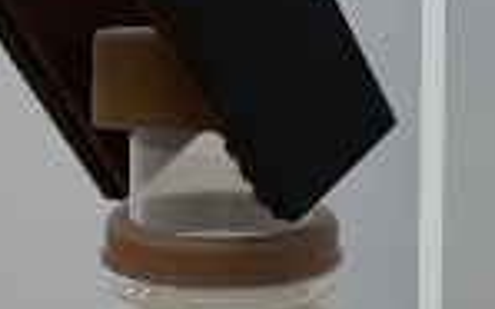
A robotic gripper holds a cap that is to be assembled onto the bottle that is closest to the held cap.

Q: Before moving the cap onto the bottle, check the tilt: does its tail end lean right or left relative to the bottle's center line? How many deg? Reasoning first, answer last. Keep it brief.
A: Leading end at [205, 125]
10 mm back along its center line: [206, 55]
If it were straight, that would be at [206, 56]
The difference has a component of 0.2 px right
At about 7.03 px/mm, that's 0.2 / 7.03 = 0.0 mm
Its tail end leans asin(0.0 / 10) = 0° that way
Final answer: 0 degrees
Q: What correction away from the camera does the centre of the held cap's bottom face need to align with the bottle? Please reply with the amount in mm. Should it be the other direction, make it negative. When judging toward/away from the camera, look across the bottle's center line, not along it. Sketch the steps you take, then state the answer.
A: Leading end at [205, 125], bottle at [222, 215]
Gap along the axis ≈ 12.3 mm
Pushed straight on, it lands at [205, 209]
Its miss has a component of 5.5 px away from the camera
Scale that way ≈ 1.59 px/mm
Offset = 5.5 / 1.59 = 3.5 mm
Final answer: -3.5
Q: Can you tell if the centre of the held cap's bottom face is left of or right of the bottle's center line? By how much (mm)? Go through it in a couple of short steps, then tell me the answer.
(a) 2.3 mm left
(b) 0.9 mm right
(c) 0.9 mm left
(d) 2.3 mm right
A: Leading end at [205, 125], bottle at [222, 215]
Gap along the axis ≈ 12.3 mm
Pushed straight on, it lands at [205, 209]
Its miss has a component of 16.4 px left
Scale that way ≈ 6.99 px/mm
Offset = 16.4 / 6.99 = 2.3 mm
Final answer: a
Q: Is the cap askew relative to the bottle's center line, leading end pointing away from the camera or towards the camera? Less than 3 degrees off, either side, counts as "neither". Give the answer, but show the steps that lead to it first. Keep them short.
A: If it were straight, the cap would be seen about 79° from end-on
It's seen about 87° from end-on
Its tail end leans 87 - 79 = 8° away from the camera, so its leading end points towards the camera
Final answer: Towards
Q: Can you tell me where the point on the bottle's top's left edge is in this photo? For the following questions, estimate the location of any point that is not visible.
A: [104, 214]
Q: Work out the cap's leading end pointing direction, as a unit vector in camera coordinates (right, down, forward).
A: [-0.01, 1.00, 0.07]
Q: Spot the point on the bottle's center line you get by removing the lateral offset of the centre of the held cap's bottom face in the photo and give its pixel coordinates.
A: [222, 130]
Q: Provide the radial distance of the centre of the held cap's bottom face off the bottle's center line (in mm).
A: 4.2 mm
